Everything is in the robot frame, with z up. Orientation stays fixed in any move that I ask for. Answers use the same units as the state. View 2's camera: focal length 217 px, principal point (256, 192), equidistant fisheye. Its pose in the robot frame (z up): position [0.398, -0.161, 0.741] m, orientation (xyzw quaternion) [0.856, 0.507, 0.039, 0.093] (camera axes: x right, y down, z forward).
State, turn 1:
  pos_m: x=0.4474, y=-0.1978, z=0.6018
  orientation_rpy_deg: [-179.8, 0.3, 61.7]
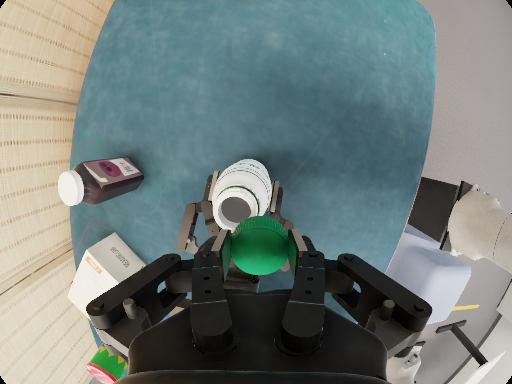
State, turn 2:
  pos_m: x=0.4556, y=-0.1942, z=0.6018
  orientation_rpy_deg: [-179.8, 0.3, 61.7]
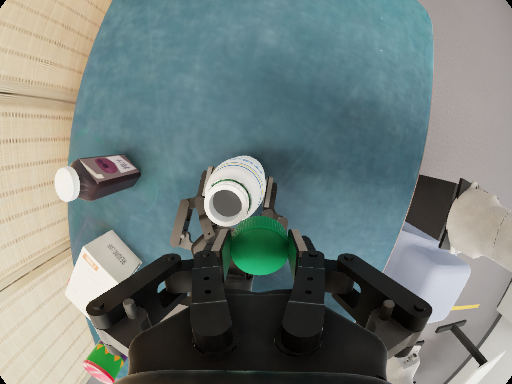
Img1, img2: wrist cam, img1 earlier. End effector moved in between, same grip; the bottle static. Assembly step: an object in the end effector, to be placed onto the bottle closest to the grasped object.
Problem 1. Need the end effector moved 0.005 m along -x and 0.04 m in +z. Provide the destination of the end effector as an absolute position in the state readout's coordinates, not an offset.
x=0.4506, y=-0.1942, z=0.6418
